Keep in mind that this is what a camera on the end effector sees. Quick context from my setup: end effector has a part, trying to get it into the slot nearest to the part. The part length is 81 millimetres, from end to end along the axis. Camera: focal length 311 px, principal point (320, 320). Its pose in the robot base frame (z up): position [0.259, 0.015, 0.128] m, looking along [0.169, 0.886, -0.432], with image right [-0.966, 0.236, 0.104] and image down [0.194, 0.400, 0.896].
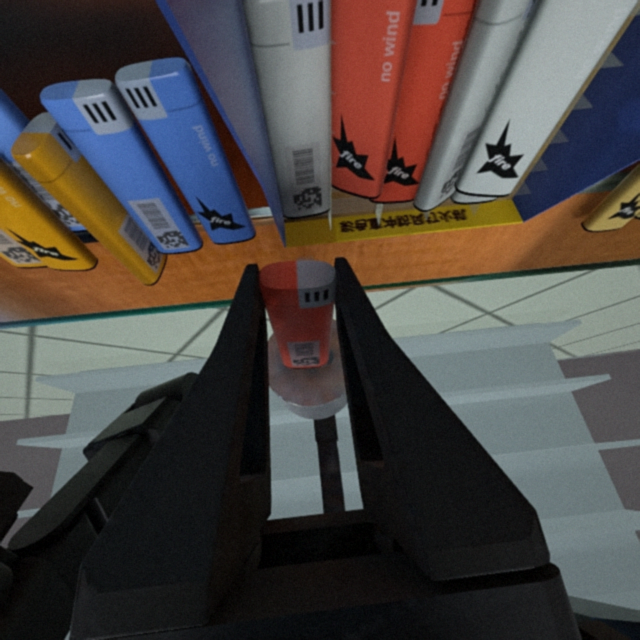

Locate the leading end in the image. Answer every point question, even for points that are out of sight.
(305, 358)
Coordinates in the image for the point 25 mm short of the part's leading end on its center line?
(303, 341)
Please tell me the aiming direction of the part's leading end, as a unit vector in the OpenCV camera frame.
[-0.01, 0.44, 0.90]
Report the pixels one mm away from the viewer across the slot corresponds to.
1.7
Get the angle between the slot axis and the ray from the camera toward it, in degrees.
19
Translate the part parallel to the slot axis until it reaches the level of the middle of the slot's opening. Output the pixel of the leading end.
(306, 362)
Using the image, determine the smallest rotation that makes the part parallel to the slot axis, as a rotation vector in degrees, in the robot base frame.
[0, 0, 3]
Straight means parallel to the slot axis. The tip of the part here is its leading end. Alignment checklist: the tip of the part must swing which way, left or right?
right
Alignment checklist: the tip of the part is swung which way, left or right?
left
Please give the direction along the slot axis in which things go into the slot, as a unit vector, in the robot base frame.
[0.19, 0.98, 0.00]
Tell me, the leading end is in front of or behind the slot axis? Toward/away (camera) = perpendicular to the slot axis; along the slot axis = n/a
In front
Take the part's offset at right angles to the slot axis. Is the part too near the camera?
Yes
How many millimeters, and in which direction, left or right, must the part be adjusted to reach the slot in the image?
2.9 mm, right
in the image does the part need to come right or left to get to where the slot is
right
